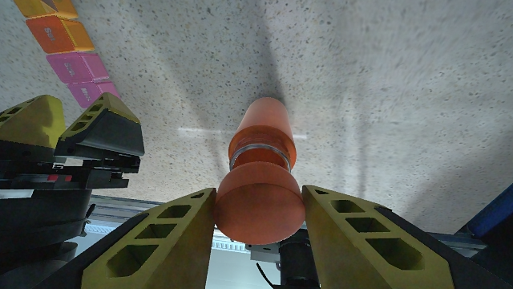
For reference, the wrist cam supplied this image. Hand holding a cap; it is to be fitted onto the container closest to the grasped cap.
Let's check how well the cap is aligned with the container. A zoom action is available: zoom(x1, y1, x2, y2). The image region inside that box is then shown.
zoom(160, 110, 290, 240)
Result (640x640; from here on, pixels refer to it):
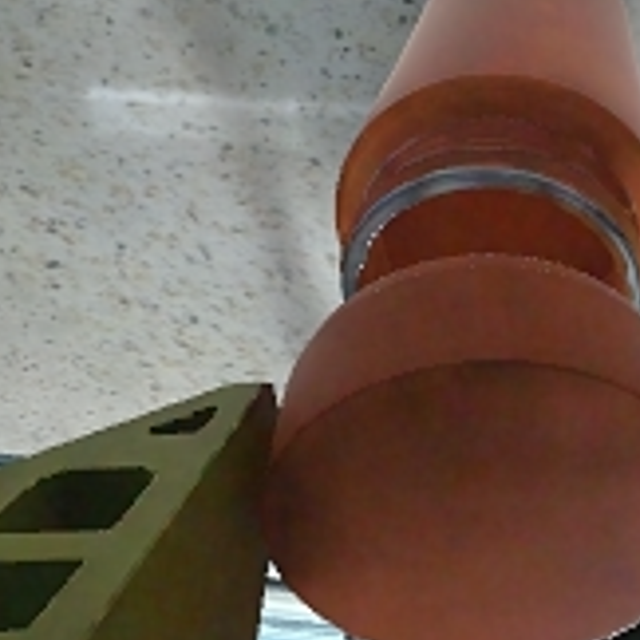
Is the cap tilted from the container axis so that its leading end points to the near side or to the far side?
Far side
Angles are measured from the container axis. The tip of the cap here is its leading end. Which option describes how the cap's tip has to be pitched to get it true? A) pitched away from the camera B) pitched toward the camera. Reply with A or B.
B
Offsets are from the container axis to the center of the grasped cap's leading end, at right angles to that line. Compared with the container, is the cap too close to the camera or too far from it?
Too far
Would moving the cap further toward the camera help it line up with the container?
Yes
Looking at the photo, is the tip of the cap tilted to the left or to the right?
To the left.
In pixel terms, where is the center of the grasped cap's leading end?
(484, 410)
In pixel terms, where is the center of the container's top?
(489, 304)
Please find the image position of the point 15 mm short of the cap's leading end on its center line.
(488, 509)
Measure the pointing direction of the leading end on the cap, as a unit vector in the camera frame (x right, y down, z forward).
[-0.02, -0.47, 0.88]
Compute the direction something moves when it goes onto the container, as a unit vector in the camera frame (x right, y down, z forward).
[0.11, -0.49, 0.86]
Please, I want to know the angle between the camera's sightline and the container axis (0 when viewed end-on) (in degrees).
40°
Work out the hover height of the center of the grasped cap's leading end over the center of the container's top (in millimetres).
9 mm
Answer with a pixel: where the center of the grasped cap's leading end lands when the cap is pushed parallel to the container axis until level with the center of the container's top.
(490, 360)
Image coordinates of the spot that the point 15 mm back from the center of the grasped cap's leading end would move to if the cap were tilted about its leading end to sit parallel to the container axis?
(472, 511)
